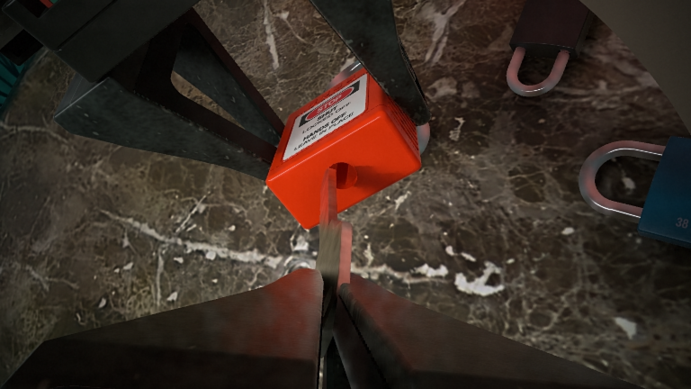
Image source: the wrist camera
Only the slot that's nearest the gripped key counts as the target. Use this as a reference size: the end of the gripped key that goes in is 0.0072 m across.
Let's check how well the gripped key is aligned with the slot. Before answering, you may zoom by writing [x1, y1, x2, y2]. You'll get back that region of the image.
[270, 100, 400, 230]
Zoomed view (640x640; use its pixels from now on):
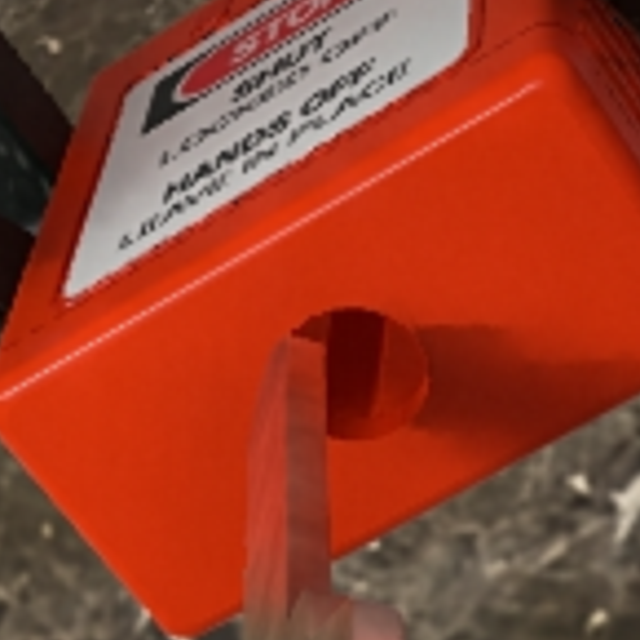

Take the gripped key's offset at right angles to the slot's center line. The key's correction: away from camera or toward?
Away from the camera.

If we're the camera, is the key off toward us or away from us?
toward us

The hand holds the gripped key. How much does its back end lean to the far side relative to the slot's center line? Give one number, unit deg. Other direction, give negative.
-1

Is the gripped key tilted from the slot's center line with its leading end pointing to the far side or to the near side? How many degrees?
1° to the far side
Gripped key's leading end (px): (285, 370)
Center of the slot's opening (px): (353, 375)
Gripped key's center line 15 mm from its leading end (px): (286, 522)
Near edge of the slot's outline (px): (362, 307)
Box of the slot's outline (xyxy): [277, 307, 429, 440]
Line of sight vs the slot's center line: 30°
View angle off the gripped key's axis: 29°
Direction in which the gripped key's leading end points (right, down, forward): [-0.03, -0.52, 0.86]
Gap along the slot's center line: 3.5 mm
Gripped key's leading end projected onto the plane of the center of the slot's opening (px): (290, 338)
